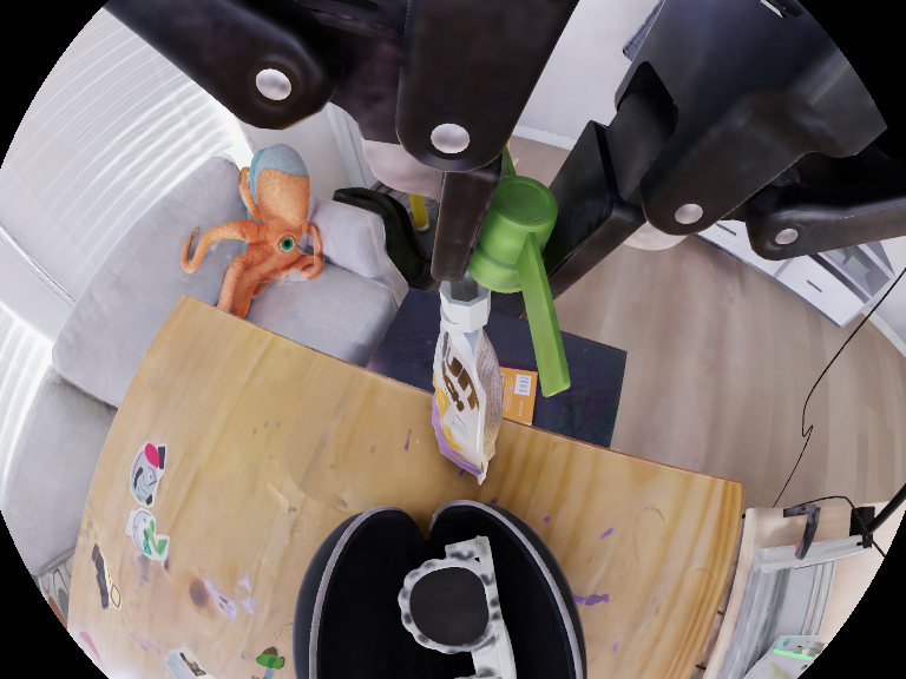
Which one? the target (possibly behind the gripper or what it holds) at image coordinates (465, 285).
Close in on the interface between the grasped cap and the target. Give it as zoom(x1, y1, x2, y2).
zoom(350, 120, 570, 340)
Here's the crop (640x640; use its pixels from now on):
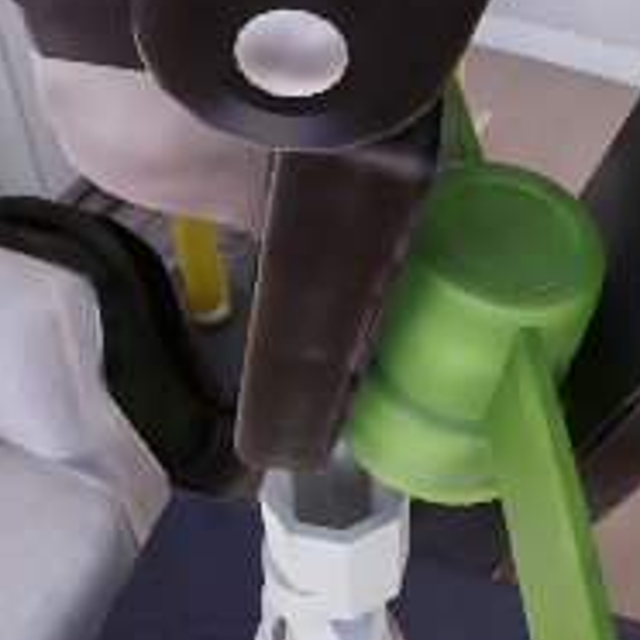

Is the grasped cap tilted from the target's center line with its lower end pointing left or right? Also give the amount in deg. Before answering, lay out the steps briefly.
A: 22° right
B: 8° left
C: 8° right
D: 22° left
Lower end at [444, 401]
20 mm back along its center line: [504, 227]
If it were straight, that would be at [457, 188]
The difference has a component of 44.5 px right
At about 16.35 px/mm, that's 44.5 / 16.35 = 2.7 mm
Its tail end leans asin(2.7 / 20) = 8° that way, so its lower end points left
Answer: B

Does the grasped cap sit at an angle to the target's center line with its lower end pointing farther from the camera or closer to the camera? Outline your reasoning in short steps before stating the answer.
Lower end at [444, 401]
20 mm back along its center line: [504, 227]
If it were straight, that would be at [457, 188]
The difference has a component of 31.2 px closer to the camera
At about 9.51 px/mm, that's 31.2 / 9.51 = 3.3 mm
Its tail end leans asin(3.3 / 20) = 9° that way, so its lower end points farther from the camera
Answer: Farther

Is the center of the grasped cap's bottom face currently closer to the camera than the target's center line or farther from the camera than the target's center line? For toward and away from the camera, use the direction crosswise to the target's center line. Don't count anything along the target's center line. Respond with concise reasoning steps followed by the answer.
Lower end at [444, 401], target at [335, 482]
Gap along the axis ≈ 7.8 mm
Pushed straight on, it lands at [439, 464]
Its miss has a component of 18.6 px farther from the camera
Scale that way ≈ 9.47 px/mm
Offset = 18.6 / 9.47 = 2.0 mm
Answer: Farther
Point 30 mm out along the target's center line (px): [314, 177]
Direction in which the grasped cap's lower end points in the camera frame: [-0.06, 0.32, 0.95]
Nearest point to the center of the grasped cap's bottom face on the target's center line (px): [331, 419]
